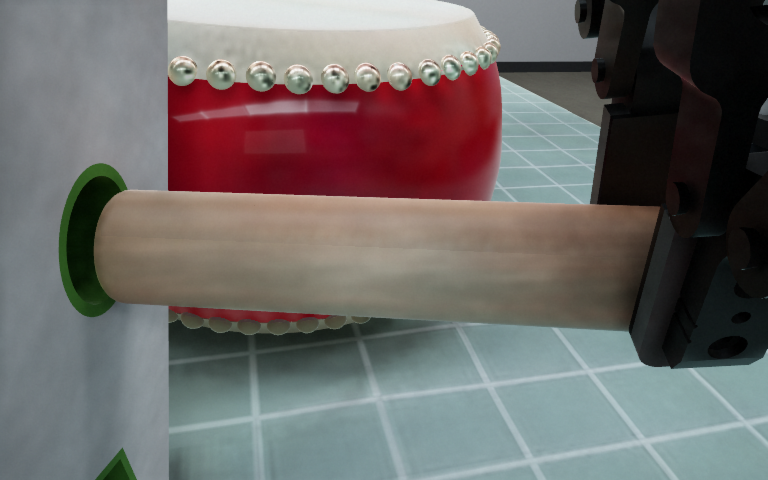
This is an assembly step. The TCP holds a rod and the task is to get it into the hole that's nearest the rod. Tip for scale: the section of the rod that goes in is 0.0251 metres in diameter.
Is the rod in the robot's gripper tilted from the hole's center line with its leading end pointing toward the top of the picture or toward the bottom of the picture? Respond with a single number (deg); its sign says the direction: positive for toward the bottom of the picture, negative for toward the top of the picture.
1

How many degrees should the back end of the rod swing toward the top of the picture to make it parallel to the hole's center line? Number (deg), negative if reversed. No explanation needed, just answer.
-1

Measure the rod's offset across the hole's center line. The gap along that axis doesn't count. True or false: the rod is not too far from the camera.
False
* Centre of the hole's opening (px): (101, 240)
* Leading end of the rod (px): (116, 245)
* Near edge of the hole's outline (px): (66, 237)
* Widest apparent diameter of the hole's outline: 129 px
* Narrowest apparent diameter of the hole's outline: 62 px
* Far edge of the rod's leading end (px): (139, 246)
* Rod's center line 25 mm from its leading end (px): (230, 250)
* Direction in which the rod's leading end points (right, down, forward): [-1.00, -0.04, -0.01]
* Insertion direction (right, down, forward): [-1.00, -0.06, -0.02]
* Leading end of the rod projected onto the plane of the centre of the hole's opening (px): (109, 245)
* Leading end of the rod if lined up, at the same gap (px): (108, 240)
